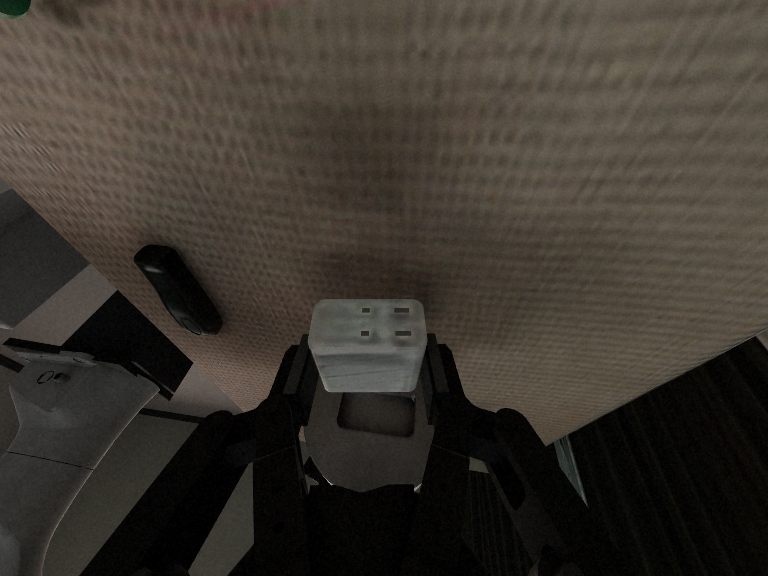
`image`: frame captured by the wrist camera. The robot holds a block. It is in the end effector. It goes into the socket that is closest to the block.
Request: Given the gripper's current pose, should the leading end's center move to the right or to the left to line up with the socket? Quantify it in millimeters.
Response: Right, 3.8 mm

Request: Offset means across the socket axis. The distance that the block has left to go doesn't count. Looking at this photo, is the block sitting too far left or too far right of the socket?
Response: It's sitting too far left.

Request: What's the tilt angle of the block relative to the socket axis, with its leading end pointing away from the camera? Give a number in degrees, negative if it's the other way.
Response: 1

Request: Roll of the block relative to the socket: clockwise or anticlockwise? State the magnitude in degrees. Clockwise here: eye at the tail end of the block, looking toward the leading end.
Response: Anticlockwise, 8 degrees

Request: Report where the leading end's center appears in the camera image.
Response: (370, 369)

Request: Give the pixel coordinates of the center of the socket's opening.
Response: (377, 409)

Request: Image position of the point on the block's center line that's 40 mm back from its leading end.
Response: (368, 333)

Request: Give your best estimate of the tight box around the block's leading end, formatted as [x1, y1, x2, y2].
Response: [322, 348, 417, 393]

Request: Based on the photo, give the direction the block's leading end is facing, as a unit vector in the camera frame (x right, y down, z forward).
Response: [-0.01, 0.65, 0.76]

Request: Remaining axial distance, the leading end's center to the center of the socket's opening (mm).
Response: 69.2 mm

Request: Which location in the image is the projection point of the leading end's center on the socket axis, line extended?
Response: (377, 369)

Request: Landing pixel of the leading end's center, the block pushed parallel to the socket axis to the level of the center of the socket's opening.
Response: (372, 409)
